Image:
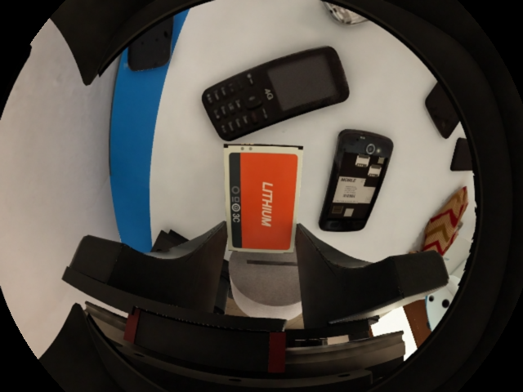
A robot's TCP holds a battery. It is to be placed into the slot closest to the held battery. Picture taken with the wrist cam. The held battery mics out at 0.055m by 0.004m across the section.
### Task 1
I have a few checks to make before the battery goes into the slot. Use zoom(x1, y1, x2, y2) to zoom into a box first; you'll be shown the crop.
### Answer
zoom(190, 100, 400, 310)
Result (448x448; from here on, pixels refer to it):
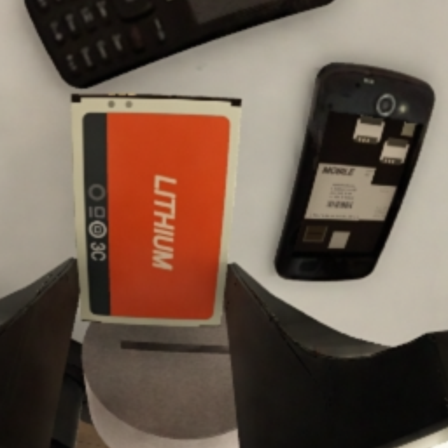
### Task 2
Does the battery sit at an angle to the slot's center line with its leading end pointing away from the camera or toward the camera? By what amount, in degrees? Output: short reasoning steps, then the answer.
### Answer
If it were straight, the battery would be seen about 41° from end-on
It's seen about 54° from end-on
Its rear end leans 54 - 41 = 13° away from the camera, so its leading end points toward the camera
Final answer: Toward, 13 degrees
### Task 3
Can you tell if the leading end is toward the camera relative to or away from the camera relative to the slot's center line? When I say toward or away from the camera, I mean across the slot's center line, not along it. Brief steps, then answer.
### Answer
Leading end at (150, 322), slot at (183, 348)
Gap along the axis ≈ 19.6 mm
Pushed straight in, it lands at (148, 351)
Its miss has a component of 6.5 px toward the camera
Scale that way ≈ 1.8 px/mm
Offset = 6.5 / 1.8 = 3.6 mm
Final answer: Toward
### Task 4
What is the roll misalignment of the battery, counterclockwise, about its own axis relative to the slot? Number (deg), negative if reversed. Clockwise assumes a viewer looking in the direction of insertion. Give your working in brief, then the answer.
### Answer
Across its leading end, its midline runs from (83, 318) to (217, 323)
Matched to the slot, that would run from (83, 318) to (217, 323)
So it's rolled about 0°
Final answer: 0
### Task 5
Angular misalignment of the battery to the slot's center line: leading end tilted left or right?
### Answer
Right
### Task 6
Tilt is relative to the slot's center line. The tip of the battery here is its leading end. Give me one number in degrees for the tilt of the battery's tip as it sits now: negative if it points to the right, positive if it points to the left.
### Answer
-2°
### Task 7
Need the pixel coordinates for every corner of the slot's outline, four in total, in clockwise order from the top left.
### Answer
(120, 340), (245, 345), (247, 353), (119, 348)
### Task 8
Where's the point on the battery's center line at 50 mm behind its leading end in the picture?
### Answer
(153, 203)
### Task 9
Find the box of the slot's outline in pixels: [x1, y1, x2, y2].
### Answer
[119, 340, 247, 353]
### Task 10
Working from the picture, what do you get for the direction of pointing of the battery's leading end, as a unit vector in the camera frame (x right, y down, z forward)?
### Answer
[-0.02, 0.94, 0.34]
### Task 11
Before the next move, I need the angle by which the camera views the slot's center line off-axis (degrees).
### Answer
38 degrees
